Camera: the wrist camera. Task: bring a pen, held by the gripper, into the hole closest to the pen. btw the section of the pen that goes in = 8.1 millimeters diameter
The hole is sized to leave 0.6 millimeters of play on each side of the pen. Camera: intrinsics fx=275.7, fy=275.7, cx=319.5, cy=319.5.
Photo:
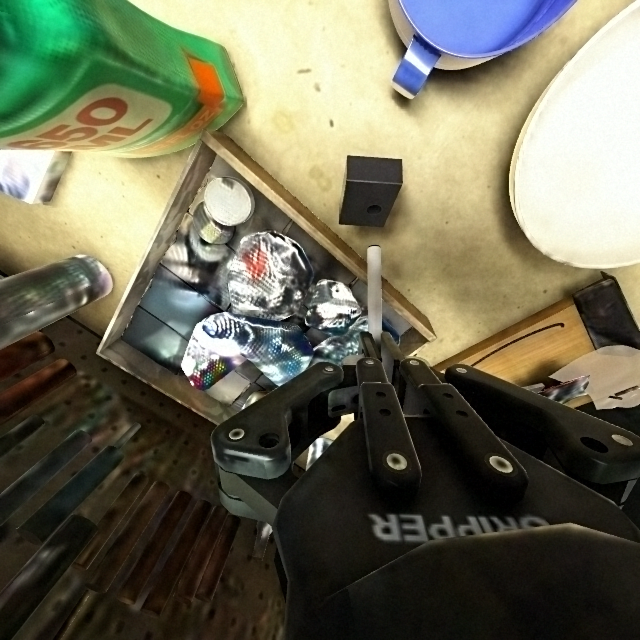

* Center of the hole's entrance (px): [374, 209]
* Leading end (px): [374, 246]
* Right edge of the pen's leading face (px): [380, 246]
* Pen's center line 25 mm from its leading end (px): [374, 286]
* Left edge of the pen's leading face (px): [367, 247]
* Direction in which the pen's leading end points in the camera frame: [0.02, -0.99, 0.14]
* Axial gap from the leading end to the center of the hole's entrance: 28 mm
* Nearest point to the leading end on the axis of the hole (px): [374, 248]
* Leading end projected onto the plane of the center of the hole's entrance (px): [374, 207]
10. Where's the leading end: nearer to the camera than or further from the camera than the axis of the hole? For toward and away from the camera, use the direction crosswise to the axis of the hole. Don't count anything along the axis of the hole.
Nearer
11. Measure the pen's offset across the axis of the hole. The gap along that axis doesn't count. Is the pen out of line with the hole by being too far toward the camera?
Yes
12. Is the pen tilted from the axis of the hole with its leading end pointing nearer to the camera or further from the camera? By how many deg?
7 deg nearer
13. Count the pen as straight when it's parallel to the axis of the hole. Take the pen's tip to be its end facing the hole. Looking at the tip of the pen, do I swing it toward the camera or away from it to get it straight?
Away
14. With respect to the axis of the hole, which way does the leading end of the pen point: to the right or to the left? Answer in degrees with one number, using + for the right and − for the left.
-1
